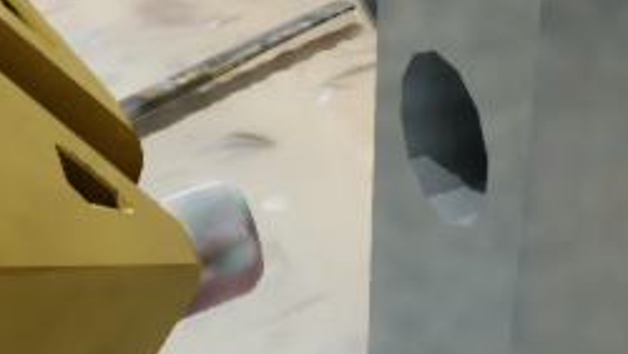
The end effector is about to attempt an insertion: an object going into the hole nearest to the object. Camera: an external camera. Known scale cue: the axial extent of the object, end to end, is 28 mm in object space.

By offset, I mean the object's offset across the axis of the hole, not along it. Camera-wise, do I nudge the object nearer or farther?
nearer
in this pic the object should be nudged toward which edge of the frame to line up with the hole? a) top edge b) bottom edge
a
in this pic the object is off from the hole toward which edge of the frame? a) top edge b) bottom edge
b
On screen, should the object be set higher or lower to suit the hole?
higher
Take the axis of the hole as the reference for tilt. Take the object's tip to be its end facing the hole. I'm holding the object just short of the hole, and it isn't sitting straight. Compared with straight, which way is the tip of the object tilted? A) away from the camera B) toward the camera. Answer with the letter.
B
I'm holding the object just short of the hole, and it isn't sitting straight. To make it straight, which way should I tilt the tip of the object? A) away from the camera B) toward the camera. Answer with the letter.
A
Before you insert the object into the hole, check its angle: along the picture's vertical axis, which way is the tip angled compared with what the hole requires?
Up
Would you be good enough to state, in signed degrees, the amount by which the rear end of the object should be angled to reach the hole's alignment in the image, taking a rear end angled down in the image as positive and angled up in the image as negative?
-3°
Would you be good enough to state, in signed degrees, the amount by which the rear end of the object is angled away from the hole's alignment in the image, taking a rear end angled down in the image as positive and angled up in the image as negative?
+3°
